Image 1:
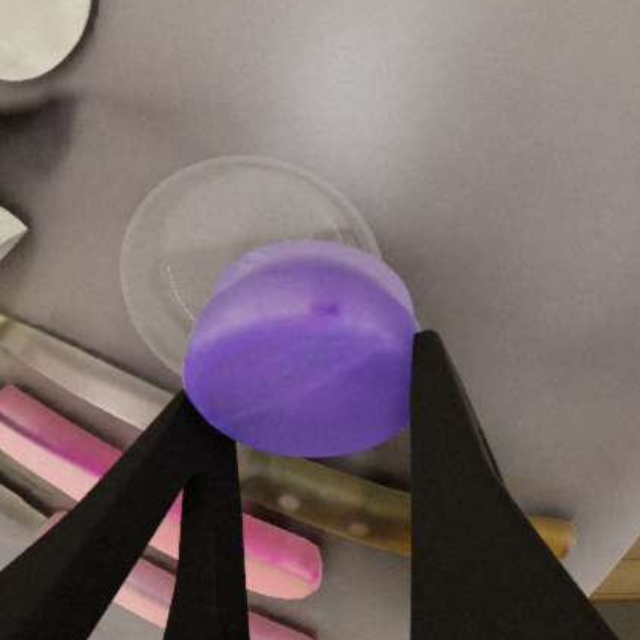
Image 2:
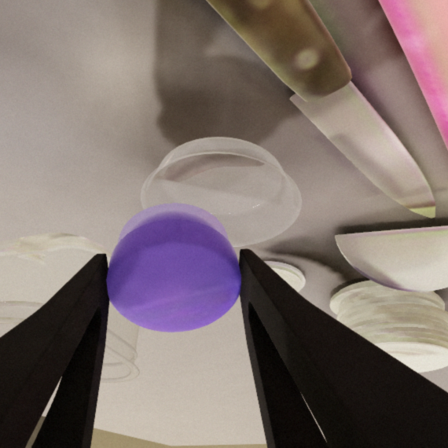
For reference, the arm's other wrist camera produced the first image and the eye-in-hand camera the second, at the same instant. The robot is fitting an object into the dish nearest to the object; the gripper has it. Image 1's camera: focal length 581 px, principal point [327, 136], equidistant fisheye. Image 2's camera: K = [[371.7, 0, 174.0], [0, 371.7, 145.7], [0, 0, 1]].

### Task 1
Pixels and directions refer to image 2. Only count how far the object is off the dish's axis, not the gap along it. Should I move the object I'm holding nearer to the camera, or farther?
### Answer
I should move it farther.

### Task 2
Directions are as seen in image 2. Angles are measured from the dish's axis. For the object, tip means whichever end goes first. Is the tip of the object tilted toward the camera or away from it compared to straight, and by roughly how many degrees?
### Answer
Away from the camera, 17°

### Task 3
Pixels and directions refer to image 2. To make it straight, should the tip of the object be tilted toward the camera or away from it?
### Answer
The tip should be tilted 17° toward the camera.

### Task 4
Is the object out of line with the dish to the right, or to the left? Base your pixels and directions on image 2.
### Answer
left

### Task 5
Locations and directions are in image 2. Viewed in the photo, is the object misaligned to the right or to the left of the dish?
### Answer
Left

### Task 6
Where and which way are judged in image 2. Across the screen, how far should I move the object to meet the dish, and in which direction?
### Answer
15.1 mm to the right

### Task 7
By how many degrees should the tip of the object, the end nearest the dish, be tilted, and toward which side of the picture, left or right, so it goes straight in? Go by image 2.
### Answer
7° to the right
